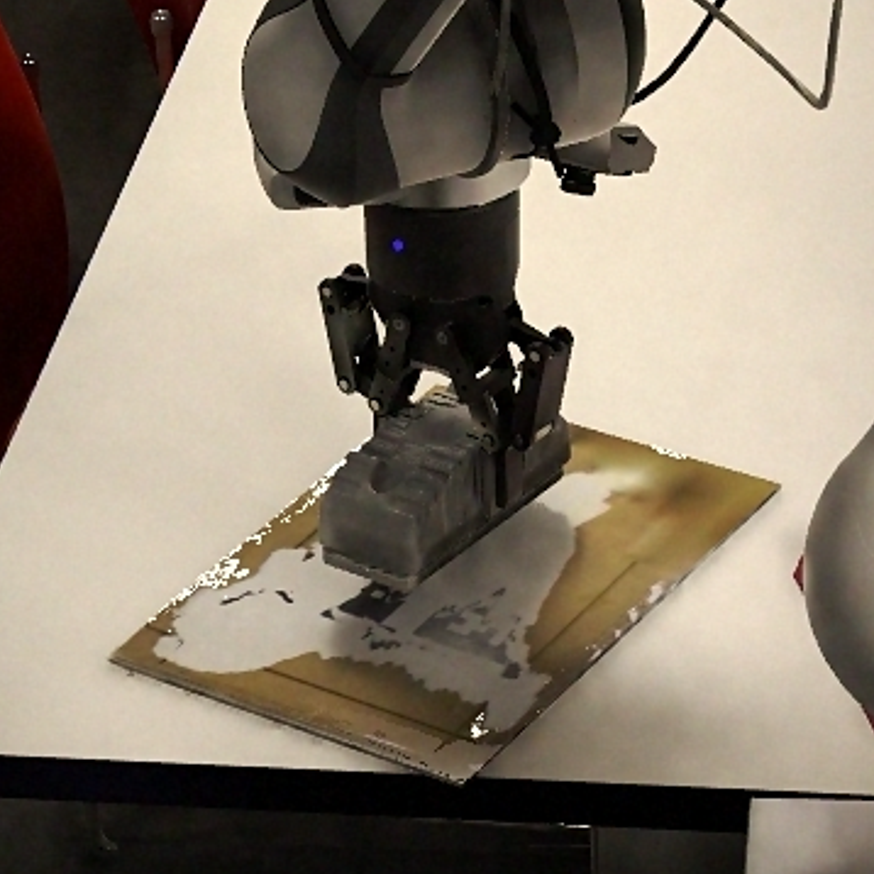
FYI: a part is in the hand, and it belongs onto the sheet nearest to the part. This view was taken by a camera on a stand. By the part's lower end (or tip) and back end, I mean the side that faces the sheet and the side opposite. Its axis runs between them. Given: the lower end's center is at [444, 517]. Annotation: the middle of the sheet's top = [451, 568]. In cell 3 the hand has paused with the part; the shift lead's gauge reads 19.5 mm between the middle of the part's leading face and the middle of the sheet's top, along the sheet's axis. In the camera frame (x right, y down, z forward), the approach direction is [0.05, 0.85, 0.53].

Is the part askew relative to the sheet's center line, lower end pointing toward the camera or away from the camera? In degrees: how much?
toward, 3°
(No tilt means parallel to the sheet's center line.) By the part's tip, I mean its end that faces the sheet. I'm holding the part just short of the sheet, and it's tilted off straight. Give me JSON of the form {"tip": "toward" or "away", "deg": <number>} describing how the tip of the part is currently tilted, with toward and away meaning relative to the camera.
{"tip": "toward", "deg": 3}
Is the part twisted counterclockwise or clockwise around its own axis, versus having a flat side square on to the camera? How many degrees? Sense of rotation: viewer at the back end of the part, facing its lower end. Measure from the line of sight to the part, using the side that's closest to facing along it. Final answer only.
clockwise, 36°
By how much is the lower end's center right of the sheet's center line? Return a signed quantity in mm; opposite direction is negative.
-1.4
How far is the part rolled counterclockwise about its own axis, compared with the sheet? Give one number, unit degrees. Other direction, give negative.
-1
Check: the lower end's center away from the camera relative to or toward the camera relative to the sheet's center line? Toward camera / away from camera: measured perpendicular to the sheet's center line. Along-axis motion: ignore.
away
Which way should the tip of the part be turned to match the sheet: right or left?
Right
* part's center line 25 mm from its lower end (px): [443, 474]
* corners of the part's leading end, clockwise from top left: [317, 562], [479, 446], [568, 475], [408, 594]
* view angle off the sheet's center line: 56°
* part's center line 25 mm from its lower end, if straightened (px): [442, 475]
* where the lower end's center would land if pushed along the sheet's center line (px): [447, 550]
